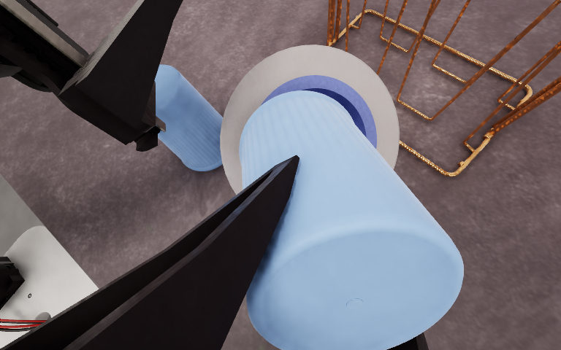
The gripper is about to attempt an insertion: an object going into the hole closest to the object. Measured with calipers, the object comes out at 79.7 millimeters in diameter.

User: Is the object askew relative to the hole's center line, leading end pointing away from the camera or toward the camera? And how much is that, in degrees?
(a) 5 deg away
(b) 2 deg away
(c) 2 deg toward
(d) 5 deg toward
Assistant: b

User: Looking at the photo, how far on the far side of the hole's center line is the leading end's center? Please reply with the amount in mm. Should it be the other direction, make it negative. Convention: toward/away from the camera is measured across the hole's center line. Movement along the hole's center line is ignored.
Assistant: -16

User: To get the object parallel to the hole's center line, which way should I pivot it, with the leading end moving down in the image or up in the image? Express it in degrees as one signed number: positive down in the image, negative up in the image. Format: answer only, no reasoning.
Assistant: 18

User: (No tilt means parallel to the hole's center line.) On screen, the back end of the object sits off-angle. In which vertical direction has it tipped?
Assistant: Down

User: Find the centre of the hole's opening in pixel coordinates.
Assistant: (316, 145)

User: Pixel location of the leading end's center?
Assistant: (299, 153)

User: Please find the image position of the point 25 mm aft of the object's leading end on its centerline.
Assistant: (304, 169)

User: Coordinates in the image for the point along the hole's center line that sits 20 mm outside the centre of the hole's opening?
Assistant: (325, 146)

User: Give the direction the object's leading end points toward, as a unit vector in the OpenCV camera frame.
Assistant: [-0.06, -0.46, 0.89]

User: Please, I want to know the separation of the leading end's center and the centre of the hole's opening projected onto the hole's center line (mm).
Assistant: 14

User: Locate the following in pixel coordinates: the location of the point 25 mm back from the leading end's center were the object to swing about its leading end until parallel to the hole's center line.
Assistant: (309, 155)

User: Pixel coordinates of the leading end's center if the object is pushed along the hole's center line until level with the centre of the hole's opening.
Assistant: (294, 151)
